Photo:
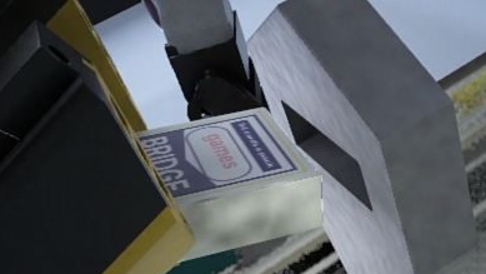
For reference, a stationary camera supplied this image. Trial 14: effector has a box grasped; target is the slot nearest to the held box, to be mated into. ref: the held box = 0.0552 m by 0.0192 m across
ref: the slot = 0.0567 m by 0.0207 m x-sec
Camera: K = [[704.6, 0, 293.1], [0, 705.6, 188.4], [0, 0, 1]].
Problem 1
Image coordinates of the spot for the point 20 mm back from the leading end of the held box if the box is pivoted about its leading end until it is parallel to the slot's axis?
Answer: [241, 189]

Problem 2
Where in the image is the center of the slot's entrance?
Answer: [323, 152]

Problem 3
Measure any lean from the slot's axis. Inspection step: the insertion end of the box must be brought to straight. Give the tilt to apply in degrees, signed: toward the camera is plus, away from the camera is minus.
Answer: 3.4°

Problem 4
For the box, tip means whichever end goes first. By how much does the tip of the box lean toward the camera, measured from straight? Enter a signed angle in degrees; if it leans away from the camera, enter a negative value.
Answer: -3.4°

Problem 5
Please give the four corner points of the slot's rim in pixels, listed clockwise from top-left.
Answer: [280, 98], [358, 162], [373, 213], [295, 144]

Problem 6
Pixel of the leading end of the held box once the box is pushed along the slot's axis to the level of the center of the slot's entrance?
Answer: [321, 146]

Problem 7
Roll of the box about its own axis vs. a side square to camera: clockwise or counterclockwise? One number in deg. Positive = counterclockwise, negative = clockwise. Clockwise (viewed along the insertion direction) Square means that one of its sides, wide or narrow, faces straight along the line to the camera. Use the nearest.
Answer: -29.9

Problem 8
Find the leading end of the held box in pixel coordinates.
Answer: [293, 161]

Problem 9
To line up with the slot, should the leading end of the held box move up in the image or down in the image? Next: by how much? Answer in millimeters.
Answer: 2 mm down

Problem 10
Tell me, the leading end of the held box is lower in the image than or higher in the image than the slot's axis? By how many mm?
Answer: 2 mm higher

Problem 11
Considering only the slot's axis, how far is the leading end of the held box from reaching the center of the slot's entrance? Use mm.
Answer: 11 mm

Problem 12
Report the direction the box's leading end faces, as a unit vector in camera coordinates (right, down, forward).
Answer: [0.94, -0.22, 0.26]

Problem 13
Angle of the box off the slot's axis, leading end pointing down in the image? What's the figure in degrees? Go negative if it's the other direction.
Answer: 15.4

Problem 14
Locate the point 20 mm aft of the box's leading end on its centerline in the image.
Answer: [235, 174]

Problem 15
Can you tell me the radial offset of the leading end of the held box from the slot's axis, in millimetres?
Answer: 2
